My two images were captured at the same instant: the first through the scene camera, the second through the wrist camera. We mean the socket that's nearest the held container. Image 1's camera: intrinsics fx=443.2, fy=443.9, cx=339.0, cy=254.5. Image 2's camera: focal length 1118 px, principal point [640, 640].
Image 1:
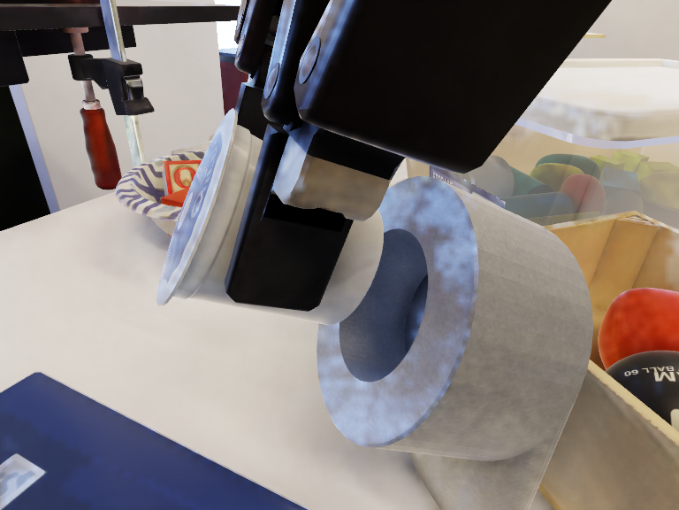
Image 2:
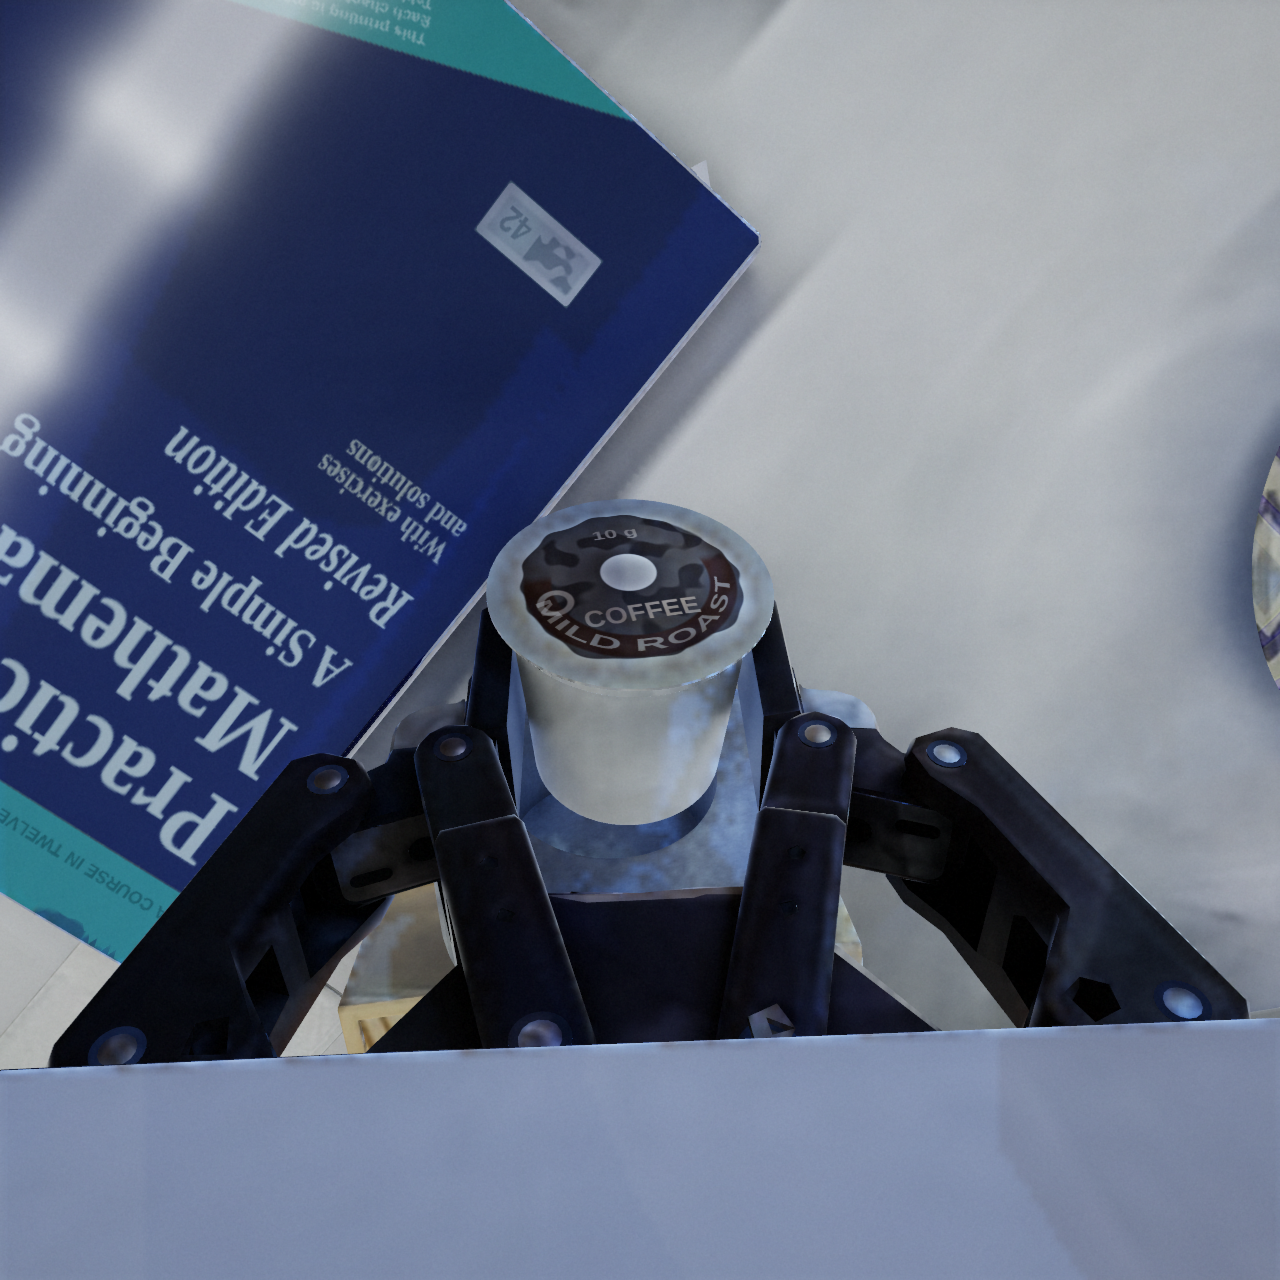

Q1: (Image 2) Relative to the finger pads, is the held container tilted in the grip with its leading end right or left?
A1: Left

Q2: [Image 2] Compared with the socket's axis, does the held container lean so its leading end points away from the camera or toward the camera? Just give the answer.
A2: Away

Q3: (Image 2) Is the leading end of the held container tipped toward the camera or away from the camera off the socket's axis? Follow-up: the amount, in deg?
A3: Away, 3 degrees

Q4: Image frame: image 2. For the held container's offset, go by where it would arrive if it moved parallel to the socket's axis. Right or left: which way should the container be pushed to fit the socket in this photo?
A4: It should be pushed to the left.

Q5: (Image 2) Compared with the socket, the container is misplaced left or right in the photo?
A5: Right

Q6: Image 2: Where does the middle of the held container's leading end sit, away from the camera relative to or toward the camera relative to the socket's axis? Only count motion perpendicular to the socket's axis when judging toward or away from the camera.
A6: Toward

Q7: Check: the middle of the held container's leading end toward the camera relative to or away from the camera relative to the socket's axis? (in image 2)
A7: Toward
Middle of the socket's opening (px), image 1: [377, 302]
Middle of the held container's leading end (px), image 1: [346, 263]
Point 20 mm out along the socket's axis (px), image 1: [319, 286]
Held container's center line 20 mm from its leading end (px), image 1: [285, 239]
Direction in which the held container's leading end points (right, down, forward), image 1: [0.84, 0.32, 0.44]
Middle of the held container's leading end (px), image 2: [626, 753]
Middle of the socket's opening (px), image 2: [609, 772]
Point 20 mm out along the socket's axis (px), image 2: [610, 705]
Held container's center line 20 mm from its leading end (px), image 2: [628, 685]
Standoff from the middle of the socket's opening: 14.1 mm
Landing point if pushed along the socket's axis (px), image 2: [625, 799]
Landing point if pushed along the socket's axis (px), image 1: [386, 275]

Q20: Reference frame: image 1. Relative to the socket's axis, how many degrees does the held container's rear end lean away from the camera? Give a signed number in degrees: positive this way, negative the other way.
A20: -1

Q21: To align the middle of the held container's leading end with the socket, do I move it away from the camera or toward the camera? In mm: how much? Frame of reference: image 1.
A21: Away, 0.5 mm

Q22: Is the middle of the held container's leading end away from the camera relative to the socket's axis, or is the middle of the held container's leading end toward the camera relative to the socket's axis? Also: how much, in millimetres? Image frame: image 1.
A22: Toward, 0.5 mm
